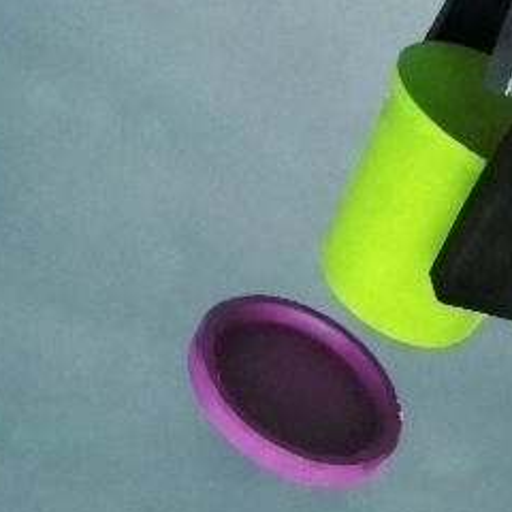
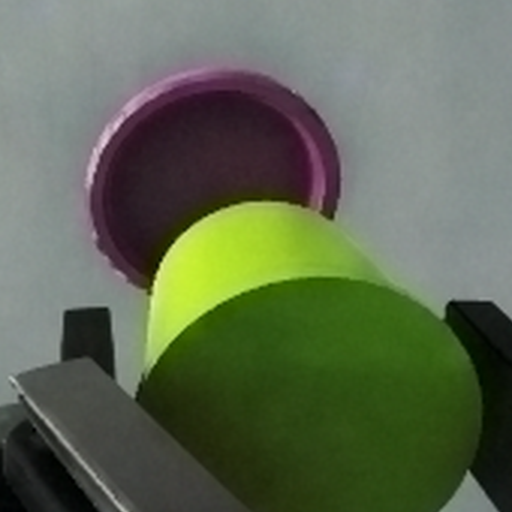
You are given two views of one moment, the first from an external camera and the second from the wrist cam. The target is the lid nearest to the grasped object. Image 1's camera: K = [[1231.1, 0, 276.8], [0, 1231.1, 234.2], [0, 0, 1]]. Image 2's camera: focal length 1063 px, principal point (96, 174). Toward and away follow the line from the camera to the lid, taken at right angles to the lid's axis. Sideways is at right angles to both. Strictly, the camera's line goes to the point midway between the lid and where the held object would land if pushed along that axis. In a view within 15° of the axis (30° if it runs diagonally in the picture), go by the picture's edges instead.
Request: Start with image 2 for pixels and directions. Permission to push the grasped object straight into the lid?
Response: No. Move the grasped object 11 mm toward the camera. Then push it straight in.
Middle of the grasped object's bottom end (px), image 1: (395, 286)
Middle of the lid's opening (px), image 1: (301, 375)
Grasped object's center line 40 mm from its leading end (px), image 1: (485, 132)
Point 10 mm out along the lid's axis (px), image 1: (320, 342)
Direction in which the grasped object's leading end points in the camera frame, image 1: [-0.38, 0.76, 0.53]
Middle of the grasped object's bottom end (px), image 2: (258, 294)
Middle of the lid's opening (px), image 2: (212, 193)
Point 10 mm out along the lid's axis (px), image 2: (219, 209)
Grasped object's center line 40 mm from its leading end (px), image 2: (310, 404)
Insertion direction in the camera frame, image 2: [-0.02, -0.30, 0.95]
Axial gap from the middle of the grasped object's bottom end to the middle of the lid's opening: 26 mm
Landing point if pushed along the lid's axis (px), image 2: (236, 241)
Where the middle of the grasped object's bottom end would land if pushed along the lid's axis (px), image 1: (342, 371)
